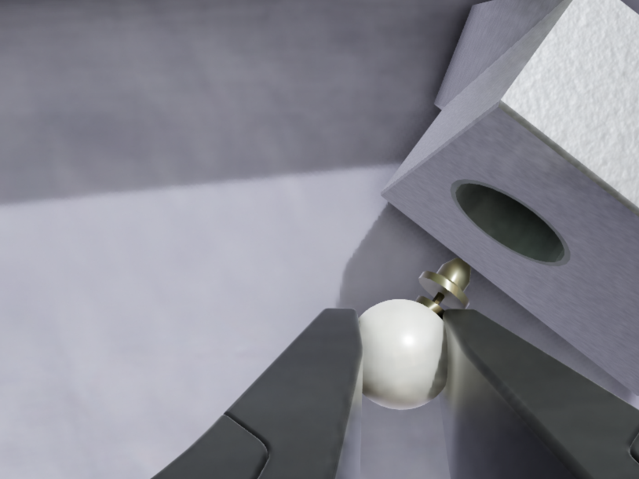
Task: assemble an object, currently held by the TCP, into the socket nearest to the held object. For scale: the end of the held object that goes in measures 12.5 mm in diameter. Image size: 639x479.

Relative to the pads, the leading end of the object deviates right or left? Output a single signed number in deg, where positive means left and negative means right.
-36.2

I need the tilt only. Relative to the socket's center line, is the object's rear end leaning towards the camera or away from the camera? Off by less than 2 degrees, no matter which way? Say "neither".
neither

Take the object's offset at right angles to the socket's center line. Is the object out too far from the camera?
No

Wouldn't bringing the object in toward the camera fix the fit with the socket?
No

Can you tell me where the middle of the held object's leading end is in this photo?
x=463, y=262

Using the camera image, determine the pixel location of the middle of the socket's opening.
x=508, y=223

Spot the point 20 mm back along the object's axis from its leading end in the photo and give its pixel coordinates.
x=371, y=394

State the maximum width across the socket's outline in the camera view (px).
126 px

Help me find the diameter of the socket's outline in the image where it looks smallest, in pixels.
44 px

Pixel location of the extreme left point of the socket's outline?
x=456, y=188

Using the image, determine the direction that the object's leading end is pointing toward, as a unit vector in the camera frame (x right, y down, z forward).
[0.60, -0.76, 0.27]

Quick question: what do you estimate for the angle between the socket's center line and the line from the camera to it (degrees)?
69.2 degrees

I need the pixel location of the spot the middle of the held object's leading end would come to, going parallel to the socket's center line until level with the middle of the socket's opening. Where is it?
x=511, y=193

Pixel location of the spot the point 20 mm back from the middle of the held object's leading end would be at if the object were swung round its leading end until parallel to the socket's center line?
x=371, y=395
